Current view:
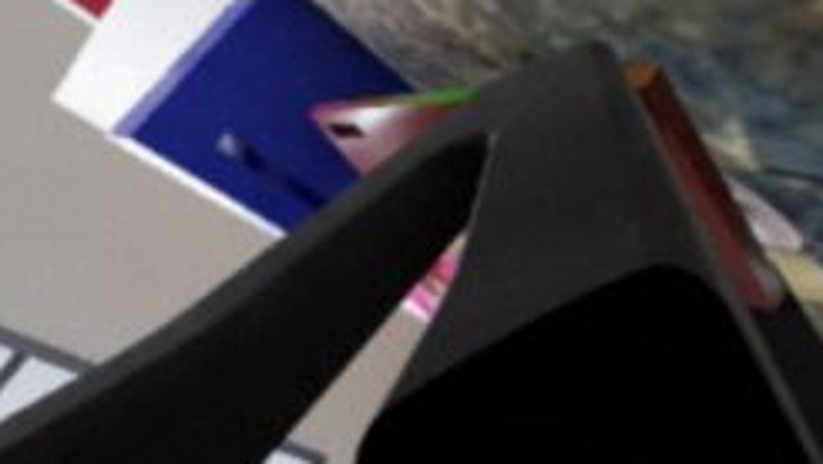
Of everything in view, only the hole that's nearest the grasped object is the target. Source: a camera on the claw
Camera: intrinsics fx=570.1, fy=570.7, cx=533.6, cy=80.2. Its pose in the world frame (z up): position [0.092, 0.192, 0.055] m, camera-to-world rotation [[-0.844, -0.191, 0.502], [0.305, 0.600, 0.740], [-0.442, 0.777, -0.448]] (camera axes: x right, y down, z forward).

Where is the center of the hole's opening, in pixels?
(276, 175)
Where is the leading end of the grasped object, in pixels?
(361, 164)
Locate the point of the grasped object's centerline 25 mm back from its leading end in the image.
(422, 170)
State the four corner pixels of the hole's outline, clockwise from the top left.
(226, 133), (330, 201), (322, 213), (216, 145)
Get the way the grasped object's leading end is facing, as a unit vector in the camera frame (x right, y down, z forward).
[-0.63, 0.07, 0.77]
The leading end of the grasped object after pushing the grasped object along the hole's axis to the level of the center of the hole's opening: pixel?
(302, 157)
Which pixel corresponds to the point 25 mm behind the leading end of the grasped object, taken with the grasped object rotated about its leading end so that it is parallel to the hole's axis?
(426, 171)
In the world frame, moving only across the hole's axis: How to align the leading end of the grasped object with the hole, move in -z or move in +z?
+z
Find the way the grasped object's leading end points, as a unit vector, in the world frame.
[0.91, 0.42, -0.01]
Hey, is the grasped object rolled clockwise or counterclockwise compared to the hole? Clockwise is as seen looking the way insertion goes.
Clockwise
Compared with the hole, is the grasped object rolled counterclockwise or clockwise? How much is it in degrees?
12.5° clockwise
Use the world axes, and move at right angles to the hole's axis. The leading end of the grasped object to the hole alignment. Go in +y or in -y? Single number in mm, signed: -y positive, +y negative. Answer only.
2.2
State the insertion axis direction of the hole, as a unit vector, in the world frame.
[0.92, 0.40, 0.00]
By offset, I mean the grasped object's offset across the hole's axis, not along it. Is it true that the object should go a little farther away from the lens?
No
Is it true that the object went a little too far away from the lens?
Yes
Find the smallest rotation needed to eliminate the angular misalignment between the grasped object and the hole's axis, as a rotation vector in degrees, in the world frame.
[0, 0, -1]
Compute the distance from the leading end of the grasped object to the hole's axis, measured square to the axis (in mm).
7.0
